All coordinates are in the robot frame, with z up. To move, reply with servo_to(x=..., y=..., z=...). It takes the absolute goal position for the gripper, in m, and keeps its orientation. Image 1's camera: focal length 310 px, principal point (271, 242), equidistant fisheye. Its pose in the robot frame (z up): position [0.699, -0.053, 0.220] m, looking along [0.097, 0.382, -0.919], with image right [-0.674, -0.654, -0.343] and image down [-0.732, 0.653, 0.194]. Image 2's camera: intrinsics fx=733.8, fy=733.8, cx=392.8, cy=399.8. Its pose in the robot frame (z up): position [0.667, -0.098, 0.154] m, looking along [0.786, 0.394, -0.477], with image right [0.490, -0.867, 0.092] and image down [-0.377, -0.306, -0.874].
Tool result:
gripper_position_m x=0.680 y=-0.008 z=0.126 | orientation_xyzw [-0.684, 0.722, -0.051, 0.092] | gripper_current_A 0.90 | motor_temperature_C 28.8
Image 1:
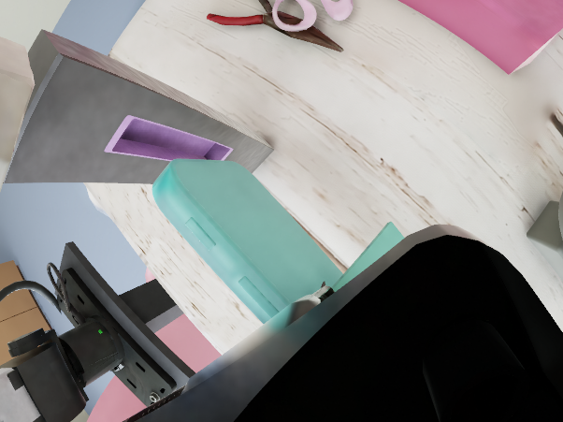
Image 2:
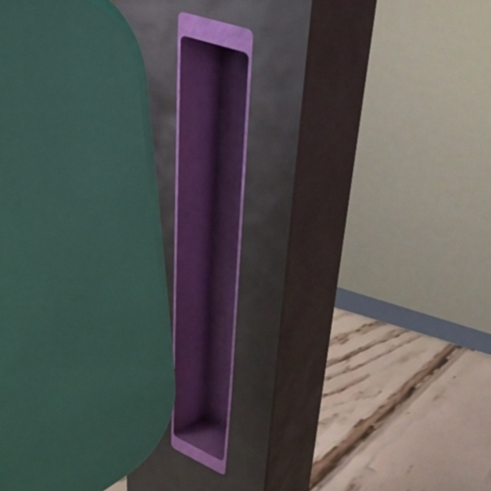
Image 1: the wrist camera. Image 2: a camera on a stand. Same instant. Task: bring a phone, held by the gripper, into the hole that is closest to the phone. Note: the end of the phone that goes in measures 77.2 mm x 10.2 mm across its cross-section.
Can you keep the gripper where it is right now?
servo_to(x=0.680, y=-0.008, z=0.126)
